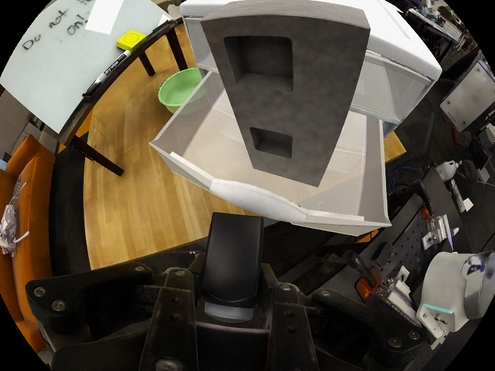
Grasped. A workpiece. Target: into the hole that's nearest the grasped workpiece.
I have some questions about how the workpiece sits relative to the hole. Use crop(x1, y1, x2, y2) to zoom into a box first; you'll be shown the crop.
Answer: crop(90, 71, 390, 371)
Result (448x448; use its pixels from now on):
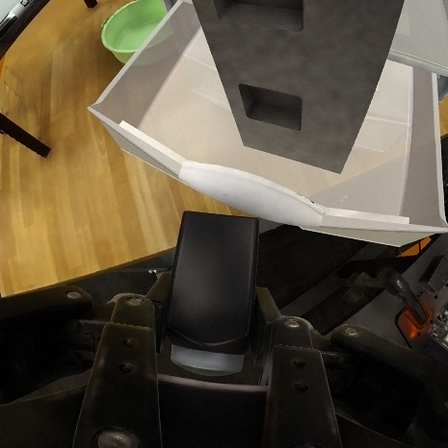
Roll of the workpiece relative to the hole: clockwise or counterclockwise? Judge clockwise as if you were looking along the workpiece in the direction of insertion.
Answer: Clockwise
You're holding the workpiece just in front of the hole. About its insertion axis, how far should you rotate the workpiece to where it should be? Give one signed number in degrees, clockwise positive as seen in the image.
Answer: -6.4°
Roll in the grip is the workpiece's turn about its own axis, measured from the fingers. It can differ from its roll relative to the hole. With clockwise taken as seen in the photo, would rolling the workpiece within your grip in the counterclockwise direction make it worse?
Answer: Yes
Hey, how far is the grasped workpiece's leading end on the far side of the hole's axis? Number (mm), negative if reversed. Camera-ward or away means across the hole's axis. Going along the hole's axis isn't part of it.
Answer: 0
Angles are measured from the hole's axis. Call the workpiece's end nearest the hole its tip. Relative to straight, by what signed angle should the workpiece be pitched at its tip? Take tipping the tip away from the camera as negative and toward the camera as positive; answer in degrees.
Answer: +19.5°
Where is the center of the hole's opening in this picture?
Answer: [271, 108]
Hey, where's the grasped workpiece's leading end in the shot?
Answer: [222, 229]
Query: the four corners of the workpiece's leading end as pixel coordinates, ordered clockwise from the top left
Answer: [182, 209], [260, 217], [255, 245], [192, 238]
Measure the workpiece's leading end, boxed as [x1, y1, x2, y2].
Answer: [182, 209, 260, 245]
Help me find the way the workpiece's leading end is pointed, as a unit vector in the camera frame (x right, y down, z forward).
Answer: [0.11, -0.81, 0.58]
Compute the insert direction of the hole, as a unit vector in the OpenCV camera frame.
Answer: [0.37, -0.88, 0.28]
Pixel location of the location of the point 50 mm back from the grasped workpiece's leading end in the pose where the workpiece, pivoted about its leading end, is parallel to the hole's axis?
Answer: [185, 319]
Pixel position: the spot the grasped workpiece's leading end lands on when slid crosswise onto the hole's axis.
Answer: [222, 229]
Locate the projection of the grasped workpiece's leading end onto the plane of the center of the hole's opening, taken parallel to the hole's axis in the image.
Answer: [271, 108]
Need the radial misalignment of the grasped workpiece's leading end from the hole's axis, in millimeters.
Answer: 0 mm
